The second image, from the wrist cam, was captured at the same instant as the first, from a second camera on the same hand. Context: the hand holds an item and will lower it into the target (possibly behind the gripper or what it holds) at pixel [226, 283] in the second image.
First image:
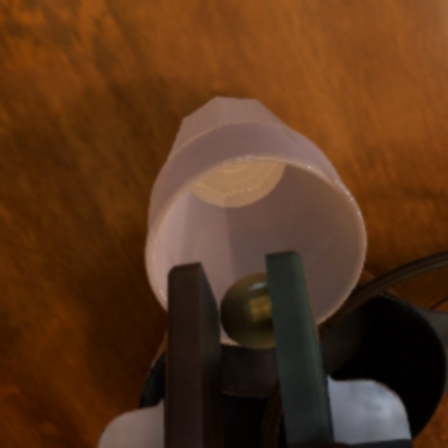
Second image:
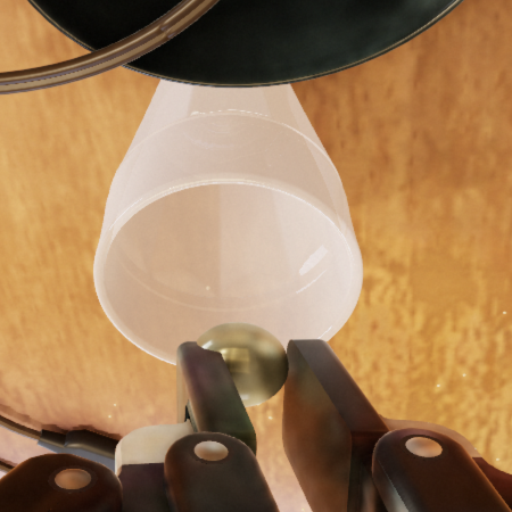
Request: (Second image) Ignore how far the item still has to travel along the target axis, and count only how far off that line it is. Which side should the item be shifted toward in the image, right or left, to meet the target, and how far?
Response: Left, 2 mm
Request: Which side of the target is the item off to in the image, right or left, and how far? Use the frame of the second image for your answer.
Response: Right, 2 mm
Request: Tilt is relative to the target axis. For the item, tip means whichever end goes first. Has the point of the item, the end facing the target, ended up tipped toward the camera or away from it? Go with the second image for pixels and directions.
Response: Away from it
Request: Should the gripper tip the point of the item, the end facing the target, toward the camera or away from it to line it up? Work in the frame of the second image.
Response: Toward the camera
